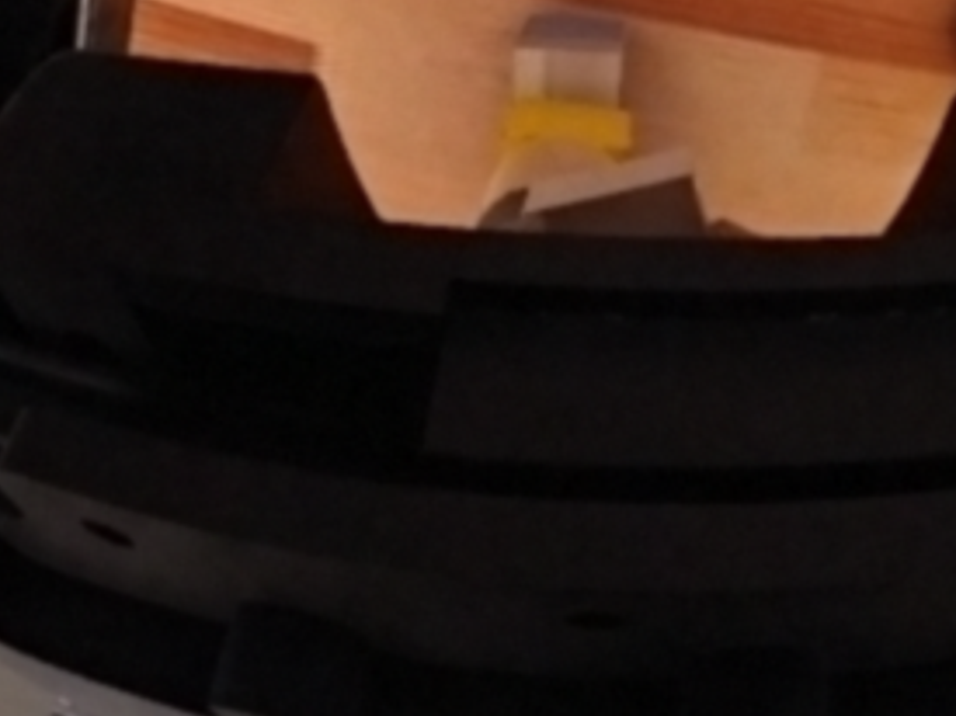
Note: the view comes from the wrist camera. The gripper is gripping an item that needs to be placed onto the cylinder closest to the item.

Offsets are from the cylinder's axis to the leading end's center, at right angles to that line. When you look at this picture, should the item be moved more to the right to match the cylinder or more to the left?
left
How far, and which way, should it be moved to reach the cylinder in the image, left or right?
14.4 mm left
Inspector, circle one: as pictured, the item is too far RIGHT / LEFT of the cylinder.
Right
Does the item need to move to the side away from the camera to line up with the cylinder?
Yes
